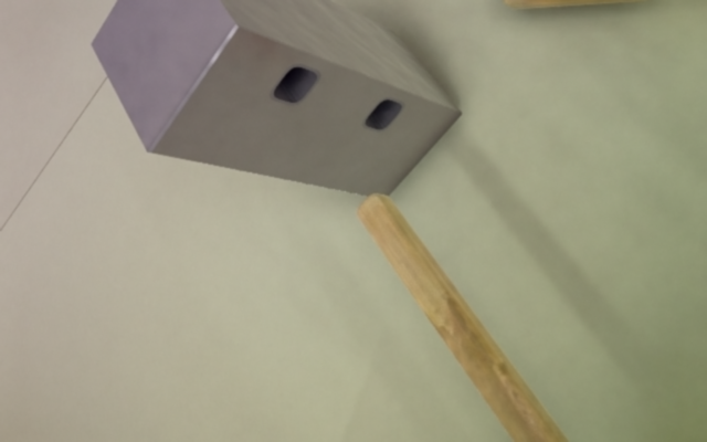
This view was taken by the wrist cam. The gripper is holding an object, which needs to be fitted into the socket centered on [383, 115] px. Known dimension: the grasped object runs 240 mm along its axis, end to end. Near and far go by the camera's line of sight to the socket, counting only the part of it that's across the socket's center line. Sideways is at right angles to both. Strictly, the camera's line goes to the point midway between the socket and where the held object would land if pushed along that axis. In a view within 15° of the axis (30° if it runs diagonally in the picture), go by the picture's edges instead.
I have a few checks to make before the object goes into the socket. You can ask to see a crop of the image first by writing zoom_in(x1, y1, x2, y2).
zoom_in(180, 60, 480, 360)
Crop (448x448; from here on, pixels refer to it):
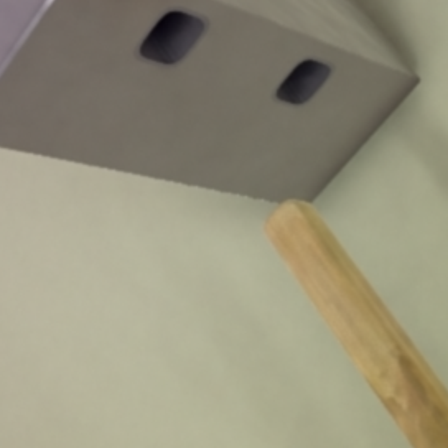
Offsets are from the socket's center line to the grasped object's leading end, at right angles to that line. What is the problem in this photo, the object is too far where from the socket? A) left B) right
A
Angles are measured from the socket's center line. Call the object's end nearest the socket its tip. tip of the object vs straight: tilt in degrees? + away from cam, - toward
-2°
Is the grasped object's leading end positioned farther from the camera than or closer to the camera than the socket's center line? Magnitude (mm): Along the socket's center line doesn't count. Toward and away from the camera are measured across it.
closer, 15.8 mm
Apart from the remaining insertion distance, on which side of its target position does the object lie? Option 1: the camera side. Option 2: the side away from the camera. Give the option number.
1
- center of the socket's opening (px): [303, 82]
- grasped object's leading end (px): [283, 212]
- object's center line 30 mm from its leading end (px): [395, 369]
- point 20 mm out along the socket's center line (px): [365, 162]
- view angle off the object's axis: 63°
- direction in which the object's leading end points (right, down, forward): [-0.51, -0.73, 0.45]
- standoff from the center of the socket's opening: 27.5 mm
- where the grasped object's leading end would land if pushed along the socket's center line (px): [198, 91]
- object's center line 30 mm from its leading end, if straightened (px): [391, 368]
